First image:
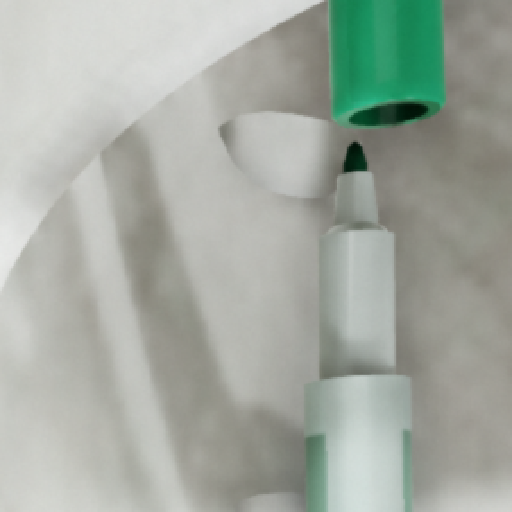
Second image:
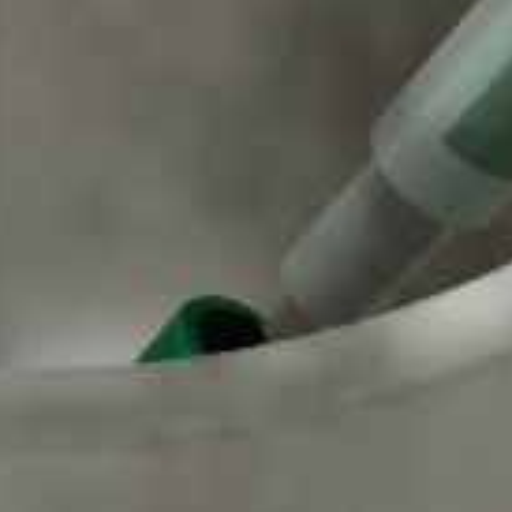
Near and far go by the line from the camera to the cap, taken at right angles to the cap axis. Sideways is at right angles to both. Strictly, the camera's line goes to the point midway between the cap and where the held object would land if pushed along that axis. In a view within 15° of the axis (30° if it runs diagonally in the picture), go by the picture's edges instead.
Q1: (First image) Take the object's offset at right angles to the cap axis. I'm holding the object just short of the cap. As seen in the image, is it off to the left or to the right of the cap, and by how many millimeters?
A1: To the left, 3.1 mm
